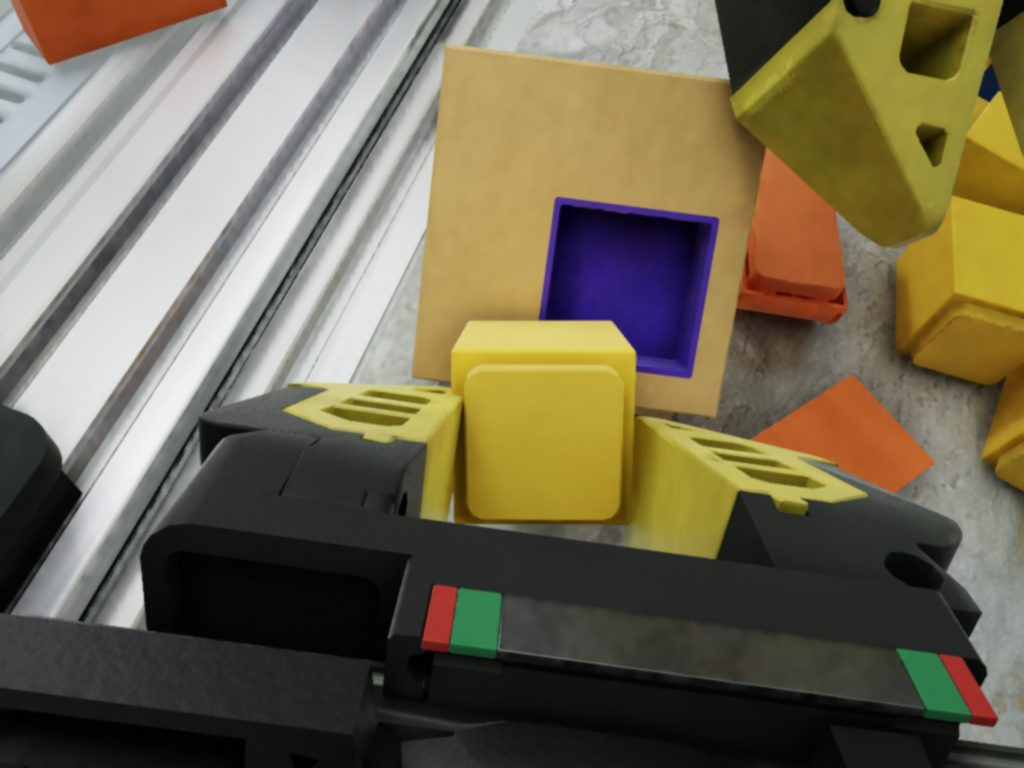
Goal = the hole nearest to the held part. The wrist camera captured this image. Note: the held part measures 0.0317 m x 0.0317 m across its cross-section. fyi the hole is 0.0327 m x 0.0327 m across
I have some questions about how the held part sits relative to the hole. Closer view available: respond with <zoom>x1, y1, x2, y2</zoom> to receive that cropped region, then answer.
<zoom>140, 100, 690, 650</zoom>
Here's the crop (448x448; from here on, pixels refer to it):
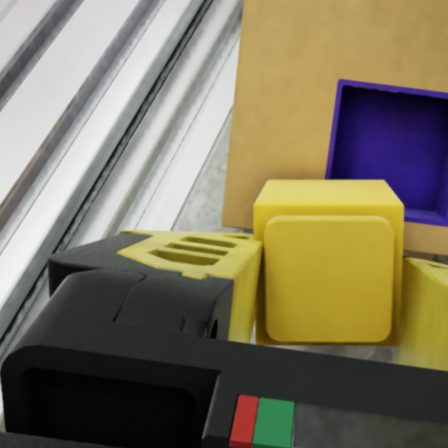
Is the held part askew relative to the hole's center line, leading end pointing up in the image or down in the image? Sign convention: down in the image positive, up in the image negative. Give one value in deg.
0
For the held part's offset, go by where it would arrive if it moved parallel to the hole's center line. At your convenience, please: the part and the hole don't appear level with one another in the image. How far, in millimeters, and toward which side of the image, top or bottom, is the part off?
Toward the bottom, 22 mm
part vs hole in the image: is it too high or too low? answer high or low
low
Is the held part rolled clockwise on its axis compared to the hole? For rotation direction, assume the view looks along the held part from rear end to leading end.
No
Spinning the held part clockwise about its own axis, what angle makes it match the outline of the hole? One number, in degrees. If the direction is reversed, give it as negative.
+7
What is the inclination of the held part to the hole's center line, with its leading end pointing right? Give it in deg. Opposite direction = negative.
-1
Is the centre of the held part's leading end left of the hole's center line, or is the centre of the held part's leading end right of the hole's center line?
Left
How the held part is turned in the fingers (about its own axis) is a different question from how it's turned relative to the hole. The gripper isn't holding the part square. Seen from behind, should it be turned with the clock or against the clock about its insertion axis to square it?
It should be turned with the clock.
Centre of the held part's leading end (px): [325, 237]
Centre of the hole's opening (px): [394, 154]
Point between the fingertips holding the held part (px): [328, 269]
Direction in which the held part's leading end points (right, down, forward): [0.02, -0.21, 0.98]
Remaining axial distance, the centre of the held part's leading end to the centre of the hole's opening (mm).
Hard to tell when looking along the axis: about 0 to 8 mm. A side view would settle it.
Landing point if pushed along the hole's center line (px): [325, 235]
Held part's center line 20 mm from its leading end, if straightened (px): [325, 255]
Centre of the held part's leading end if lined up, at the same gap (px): [395, 155]
